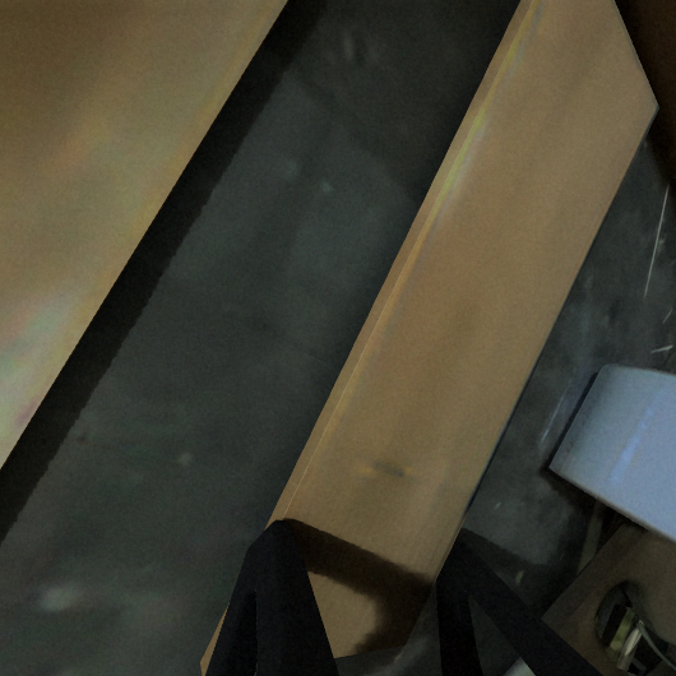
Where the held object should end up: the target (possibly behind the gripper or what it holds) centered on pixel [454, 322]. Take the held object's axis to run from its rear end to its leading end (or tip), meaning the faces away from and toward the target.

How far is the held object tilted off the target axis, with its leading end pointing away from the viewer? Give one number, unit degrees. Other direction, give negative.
0
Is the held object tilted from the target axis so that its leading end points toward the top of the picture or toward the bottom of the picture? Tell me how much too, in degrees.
Down, 1°
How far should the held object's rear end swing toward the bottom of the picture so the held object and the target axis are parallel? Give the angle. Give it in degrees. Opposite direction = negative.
1
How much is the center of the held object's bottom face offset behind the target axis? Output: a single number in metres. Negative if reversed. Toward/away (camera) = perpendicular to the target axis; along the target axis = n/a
-0.0001
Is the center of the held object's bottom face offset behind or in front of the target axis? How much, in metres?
In front, 0.0001 m
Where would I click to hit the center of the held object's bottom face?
(463, 337)
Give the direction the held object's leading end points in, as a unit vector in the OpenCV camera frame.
[-0.58, -0.27, 0.77]
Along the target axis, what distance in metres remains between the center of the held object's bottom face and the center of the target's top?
0.0069 m
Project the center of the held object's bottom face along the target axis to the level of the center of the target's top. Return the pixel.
(450, 332)
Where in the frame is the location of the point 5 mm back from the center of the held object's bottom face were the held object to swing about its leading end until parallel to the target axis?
(473, 341)
